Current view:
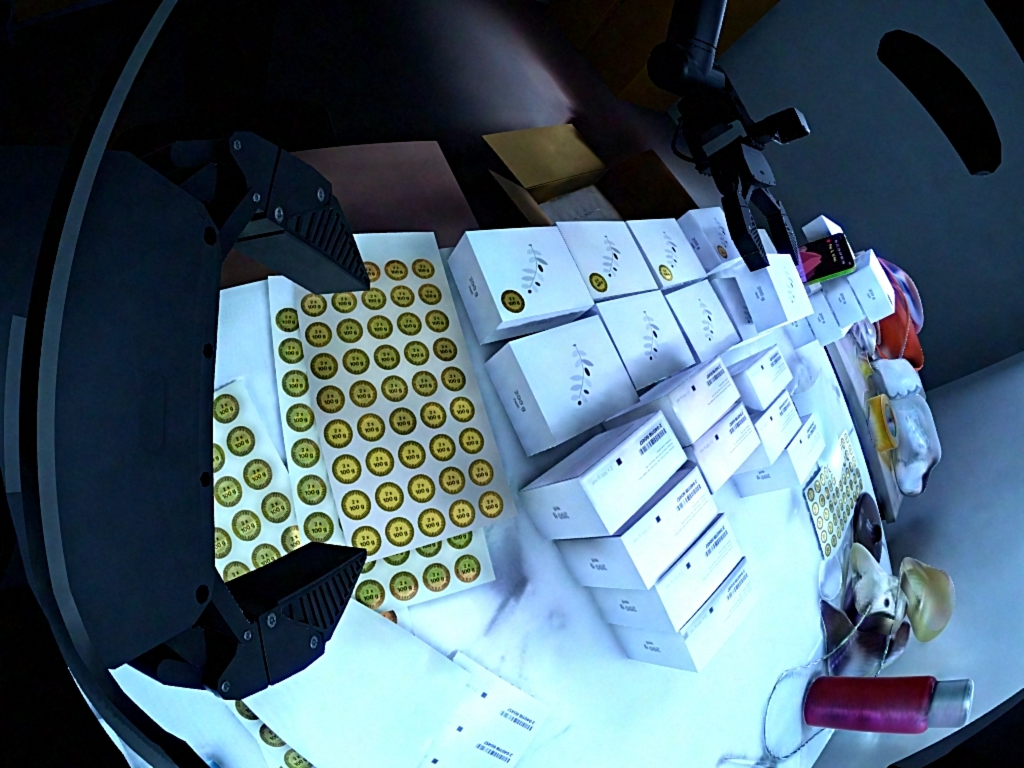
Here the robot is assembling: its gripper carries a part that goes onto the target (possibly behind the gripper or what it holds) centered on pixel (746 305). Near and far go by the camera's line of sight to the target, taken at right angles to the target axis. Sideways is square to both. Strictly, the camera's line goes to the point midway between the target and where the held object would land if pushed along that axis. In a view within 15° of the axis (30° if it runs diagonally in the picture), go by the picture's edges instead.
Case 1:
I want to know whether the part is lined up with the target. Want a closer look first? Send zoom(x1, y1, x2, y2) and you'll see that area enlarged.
zoom(670, 250, 800, 380)
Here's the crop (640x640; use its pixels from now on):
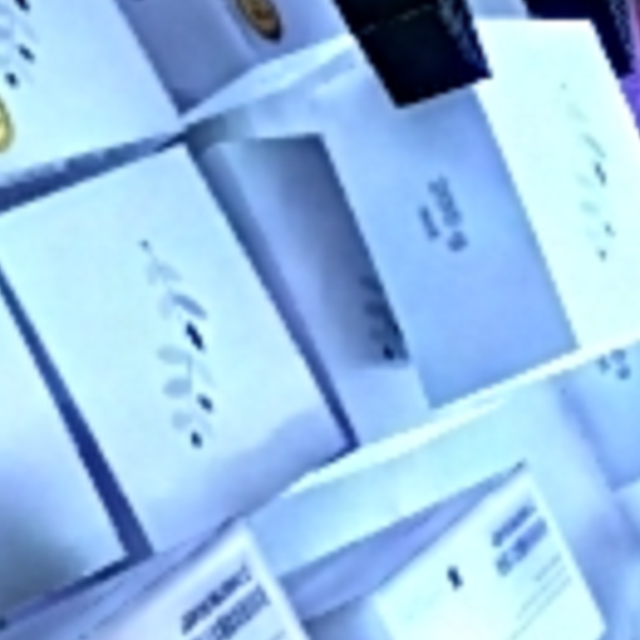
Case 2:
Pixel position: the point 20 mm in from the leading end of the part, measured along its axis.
[509, 208]
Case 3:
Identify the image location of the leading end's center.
[450, 236]
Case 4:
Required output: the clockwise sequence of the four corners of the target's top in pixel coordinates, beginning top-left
[217, 140], [386, 126], [514, 398], [361, 449]
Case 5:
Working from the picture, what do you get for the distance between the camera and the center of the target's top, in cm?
63.6 cm
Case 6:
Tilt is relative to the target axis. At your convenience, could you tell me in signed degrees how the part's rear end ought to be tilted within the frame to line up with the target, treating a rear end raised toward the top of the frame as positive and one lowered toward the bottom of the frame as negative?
+4°
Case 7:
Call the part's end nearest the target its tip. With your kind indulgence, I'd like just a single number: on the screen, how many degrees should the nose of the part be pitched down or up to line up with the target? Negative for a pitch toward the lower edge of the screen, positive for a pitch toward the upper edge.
-4°
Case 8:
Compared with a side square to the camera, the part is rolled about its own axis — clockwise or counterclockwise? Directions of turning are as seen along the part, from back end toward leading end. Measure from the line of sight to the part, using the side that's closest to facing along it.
clockwise
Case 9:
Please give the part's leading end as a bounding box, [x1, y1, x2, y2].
[302, 85, 576, 412]
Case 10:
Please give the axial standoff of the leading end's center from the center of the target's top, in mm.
22.7
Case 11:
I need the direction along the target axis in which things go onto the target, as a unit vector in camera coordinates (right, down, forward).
[-0.45, 0.32, 0.84]
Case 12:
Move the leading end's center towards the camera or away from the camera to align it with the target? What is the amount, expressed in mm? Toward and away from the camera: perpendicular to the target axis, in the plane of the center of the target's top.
Unclear from this view: somewhere between 11.0 mm towards and 3.0 mm away. I'd look again from closer, or from another side.
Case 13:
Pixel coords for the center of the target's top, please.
[377, 275]
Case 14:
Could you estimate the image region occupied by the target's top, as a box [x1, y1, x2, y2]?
[217, 126, 514, 449]
